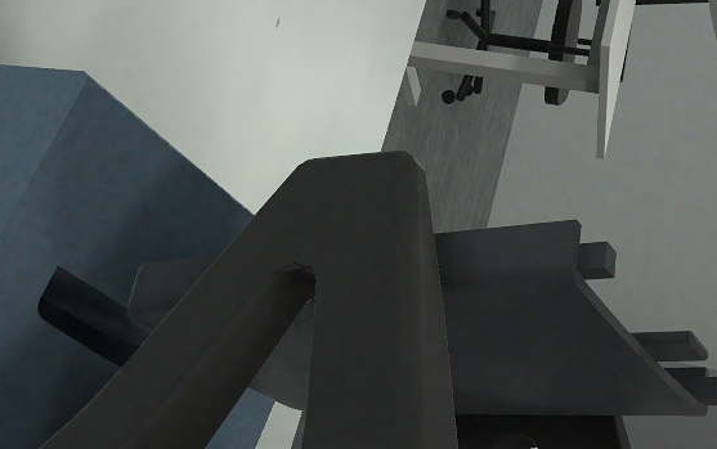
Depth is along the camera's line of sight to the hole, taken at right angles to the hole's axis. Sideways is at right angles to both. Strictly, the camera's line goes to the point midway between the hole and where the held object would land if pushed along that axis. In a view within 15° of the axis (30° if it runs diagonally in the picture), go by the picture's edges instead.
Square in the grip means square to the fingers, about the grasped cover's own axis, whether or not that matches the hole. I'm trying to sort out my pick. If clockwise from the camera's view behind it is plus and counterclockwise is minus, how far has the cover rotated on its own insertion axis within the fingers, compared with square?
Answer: -2°

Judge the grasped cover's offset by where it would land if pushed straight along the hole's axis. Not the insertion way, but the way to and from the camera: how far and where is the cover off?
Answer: 1 mm too far from the camera

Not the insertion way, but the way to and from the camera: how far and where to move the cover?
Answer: 1 mm closer to the camera

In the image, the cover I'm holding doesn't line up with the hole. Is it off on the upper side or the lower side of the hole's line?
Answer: upper

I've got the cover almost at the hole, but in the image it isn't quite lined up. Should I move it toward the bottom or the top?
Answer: bottom

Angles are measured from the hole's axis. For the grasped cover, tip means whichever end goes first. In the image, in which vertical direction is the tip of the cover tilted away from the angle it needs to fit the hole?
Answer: Down

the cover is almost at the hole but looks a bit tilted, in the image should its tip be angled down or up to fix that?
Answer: its tip should be angled up.

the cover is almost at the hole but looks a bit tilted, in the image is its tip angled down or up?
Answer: its tip is angled down.
